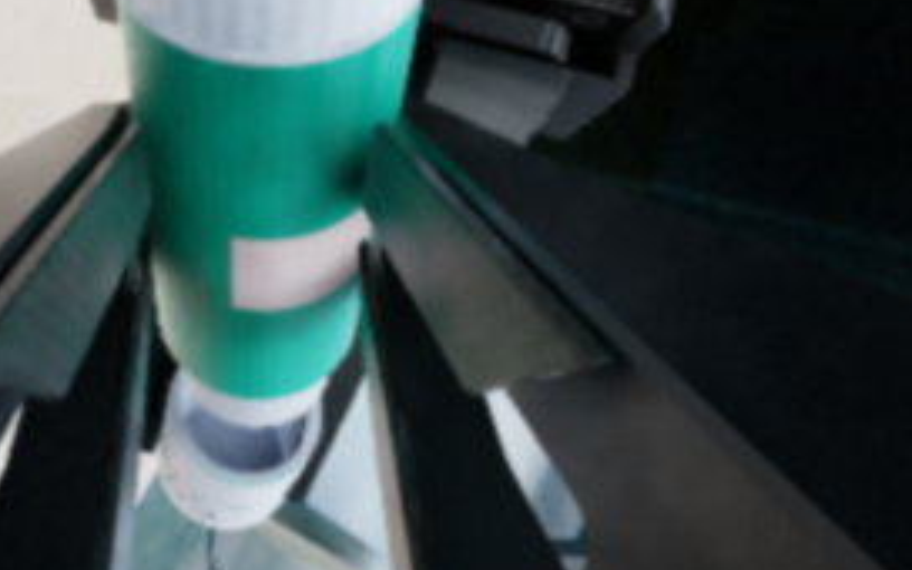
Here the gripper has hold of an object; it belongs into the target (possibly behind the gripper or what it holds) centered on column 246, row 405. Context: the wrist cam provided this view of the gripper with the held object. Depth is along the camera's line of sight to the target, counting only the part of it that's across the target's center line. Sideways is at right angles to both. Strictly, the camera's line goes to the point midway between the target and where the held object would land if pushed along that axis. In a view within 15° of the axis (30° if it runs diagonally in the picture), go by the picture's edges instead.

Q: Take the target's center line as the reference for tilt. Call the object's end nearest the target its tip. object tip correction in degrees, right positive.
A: -8.2
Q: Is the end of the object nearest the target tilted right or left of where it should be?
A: right
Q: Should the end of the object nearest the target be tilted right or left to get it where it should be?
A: left
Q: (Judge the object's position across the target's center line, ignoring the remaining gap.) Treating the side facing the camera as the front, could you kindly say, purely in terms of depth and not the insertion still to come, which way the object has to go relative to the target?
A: Toward the back
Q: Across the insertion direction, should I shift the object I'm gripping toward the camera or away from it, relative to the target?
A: I should shift it away from the camera.
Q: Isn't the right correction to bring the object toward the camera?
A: No
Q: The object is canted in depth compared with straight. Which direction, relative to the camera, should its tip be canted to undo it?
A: Away from the camera
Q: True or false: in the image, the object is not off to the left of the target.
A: False
